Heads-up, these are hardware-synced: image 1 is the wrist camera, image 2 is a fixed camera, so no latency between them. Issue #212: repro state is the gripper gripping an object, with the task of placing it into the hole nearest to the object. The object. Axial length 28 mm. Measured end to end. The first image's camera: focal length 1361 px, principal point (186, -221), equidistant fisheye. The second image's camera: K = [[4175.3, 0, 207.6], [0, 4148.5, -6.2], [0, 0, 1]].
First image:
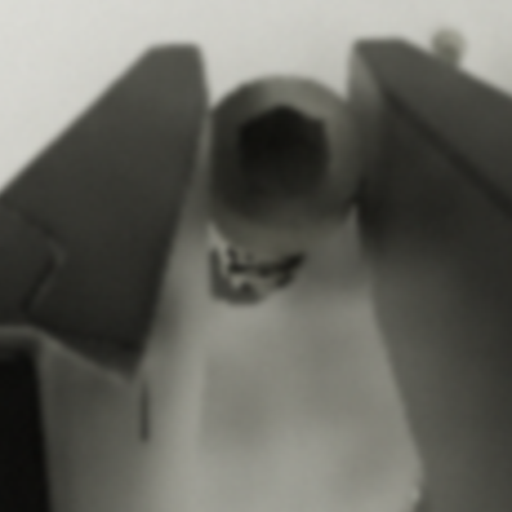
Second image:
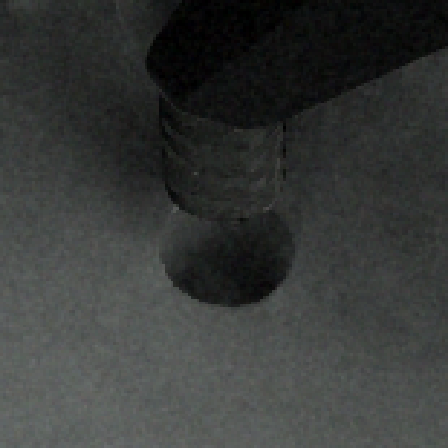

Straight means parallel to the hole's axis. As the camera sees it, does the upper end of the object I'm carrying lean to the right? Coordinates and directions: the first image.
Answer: Yes

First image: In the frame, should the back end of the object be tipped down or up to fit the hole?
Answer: down

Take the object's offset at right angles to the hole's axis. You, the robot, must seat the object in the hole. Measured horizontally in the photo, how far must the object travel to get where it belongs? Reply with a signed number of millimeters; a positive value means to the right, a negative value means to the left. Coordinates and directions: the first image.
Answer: -1.7 mm

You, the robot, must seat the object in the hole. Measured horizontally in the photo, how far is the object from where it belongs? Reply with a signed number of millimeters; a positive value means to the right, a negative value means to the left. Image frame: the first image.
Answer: +1.7 mm
